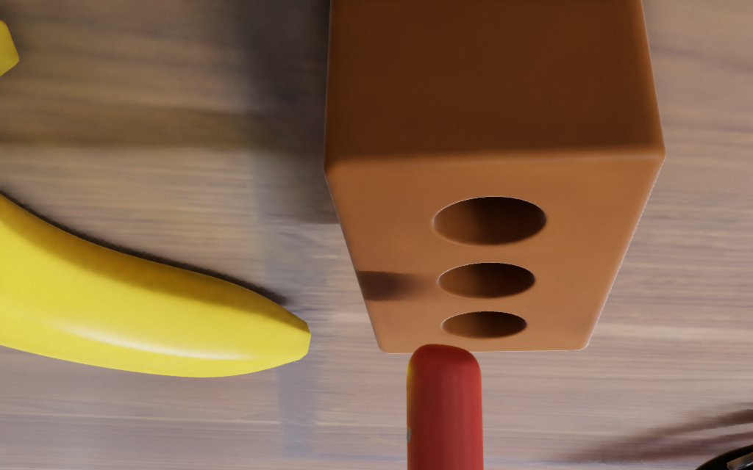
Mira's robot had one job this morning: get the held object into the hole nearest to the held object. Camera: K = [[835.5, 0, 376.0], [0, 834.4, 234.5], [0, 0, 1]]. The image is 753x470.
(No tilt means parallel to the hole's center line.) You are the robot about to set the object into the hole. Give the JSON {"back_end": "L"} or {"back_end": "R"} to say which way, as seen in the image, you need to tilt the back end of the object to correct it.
{"back_end": "R"}
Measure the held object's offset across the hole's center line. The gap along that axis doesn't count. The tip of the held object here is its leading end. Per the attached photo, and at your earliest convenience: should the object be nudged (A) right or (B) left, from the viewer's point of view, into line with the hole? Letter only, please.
A
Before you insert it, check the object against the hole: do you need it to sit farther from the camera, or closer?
Closer
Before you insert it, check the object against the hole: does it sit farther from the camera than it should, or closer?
Farther
